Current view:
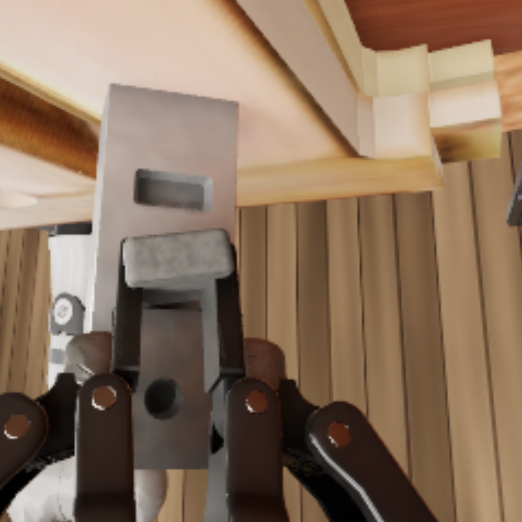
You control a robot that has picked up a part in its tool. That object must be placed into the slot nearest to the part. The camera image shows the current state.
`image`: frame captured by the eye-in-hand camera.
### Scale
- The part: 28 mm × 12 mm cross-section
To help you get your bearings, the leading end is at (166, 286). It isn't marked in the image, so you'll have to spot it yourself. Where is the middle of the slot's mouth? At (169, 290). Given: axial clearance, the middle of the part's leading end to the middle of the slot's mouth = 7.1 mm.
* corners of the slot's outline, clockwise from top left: (128, 267), (209, 273), (208, 311), (126, 307)
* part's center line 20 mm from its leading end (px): (171, 273)
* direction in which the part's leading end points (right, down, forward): [-0.09, 0.34, 0.94]
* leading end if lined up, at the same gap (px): (173, 289)
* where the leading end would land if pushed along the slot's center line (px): (161, 287)
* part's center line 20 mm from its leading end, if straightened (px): (180, 283)

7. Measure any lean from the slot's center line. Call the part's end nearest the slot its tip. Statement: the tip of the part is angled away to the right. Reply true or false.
true

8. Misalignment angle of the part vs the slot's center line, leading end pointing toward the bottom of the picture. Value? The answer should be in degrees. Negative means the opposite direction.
8

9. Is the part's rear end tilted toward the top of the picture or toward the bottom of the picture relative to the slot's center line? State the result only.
up

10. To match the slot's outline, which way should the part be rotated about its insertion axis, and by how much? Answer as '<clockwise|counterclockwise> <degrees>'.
clockwise 9
